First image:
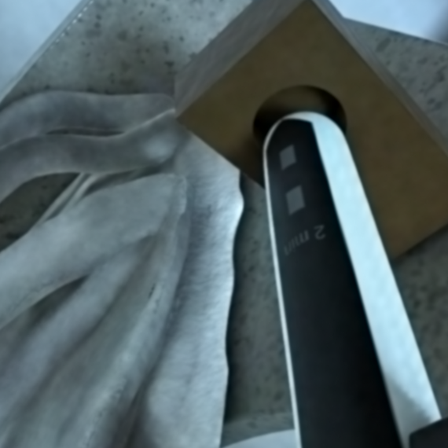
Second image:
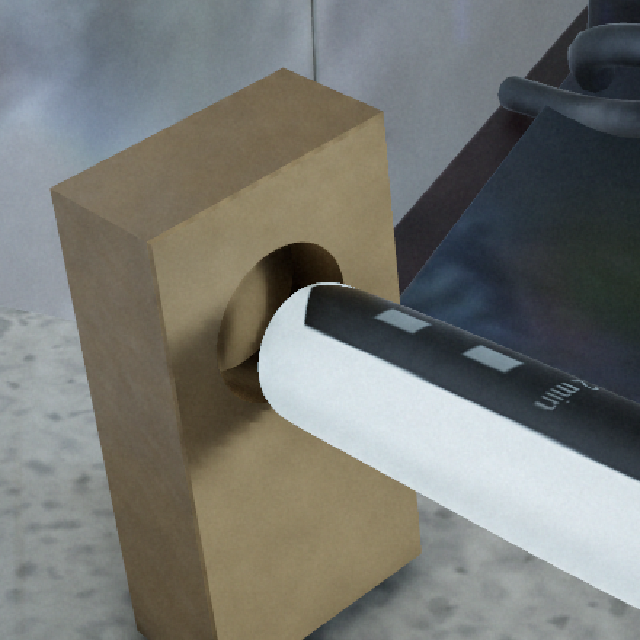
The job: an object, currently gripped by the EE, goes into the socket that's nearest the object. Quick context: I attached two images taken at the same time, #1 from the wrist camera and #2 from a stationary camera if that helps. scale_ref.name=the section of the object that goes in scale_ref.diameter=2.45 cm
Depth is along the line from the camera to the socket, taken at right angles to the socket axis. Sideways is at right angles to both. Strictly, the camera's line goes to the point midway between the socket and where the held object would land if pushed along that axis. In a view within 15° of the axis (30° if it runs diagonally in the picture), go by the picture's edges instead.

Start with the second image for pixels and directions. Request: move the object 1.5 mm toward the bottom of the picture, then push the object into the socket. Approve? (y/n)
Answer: No. That move goes the wrong way. Tilt the object's tail end 4° toward the bottom of the picture and 3° away from the viewer, pivoting on its leading end. Shift the object 1.5 mm toward the top of the picture. Then slide it straight in.
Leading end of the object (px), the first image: (304, 146)
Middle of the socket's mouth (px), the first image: (300, 128)
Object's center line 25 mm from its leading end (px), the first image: (314, 195)
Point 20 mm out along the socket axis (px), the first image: (310, 169)
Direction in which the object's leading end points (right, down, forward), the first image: [-0.11, -0.65, 0.75]
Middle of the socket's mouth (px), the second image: (282, 323)
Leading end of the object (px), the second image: (307, 348)
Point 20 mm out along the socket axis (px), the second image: (367, 371)
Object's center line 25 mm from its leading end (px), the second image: (419, 397)
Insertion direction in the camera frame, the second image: [-0.68, -0.36, 0.64]
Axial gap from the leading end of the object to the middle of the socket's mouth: 6.9 mm
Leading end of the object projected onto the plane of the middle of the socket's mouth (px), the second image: (279, 332)
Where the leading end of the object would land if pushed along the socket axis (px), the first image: (300, 133)

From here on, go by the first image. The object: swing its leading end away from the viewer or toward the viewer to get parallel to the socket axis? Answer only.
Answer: Toward

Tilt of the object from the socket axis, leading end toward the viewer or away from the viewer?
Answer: Away
